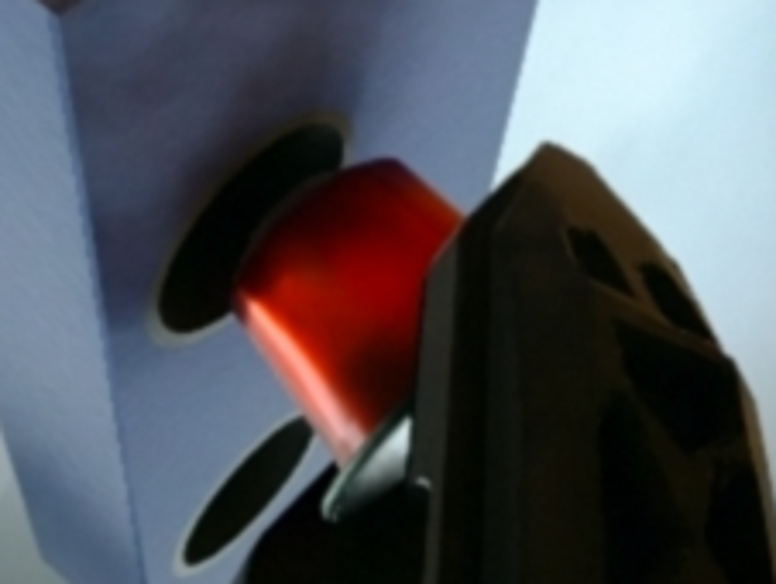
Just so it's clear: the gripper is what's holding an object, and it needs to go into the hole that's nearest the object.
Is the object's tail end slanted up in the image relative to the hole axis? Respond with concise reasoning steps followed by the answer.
Leading end at (292, 211)
10 mm back along its center line: (354, 277)
If it were straight, that would be at (362, 266)
The difference has a component of 13.3 px down in the image
At about 9.6 px/mm, that's 13.3 / 9.6 = 1.4 mm
Its tail end leans asin(1.4 / 10) = 8° that way, so its leading end points up in the image
Answer: No
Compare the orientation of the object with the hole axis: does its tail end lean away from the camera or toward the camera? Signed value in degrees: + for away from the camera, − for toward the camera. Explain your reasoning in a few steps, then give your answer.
If it were straight, the object would be seen about 69° from end-on
It's seen about 72° from end-on
Its tail end leans 72 - 69 = 3° away from the camera, so its leading end points toward the camera
Answer: 3
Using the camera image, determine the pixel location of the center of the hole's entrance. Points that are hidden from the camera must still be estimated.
(255, 229)
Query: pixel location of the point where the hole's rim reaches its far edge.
(291, 255)
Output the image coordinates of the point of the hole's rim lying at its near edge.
(213, 197)
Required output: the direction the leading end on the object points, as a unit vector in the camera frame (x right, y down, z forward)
[-0.69, -0.69, 0.20]
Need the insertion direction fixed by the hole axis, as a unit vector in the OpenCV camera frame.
[-0.78, -0.58, 0.23]
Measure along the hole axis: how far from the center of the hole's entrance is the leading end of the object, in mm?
1.8 mm
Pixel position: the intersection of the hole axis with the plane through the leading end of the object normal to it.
(267, 239)
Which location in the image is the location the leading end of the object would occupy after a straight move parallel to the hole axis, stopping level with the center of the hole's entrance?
(279, 201)
